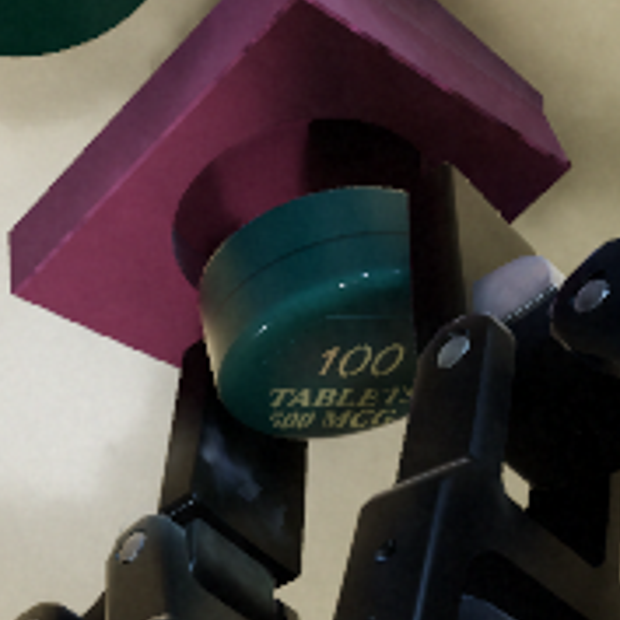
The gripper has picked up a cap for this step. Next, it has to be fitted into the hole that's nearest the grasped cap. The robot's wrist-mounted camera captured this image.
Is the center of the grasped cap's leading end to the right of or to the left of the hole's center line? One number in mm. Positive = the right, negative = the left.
0.7
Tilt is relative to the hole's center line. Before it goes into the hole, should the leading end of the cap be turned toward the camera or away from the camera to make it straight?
away
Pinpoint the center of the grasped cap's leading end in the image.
[327, 273]
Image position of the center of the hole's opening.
[307, 225]
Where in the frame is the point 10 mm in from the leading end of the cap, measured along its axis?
[344, 326]
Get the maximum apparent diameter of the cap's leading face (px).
266
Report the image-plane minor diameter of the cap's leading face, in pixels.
154
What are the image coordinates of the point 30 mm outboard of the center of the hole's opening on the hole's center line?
[351, 368]
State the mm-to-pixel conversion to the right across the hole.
6.5
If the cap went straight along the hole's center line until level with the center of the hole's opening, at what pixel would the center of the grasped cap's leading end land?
[311, 222]
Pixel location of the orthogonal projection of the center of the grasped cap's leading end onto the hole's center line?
[323, 275]
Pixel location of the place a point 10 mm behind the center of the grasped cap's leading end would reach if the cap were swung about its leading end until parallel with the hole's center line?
[342, 321]
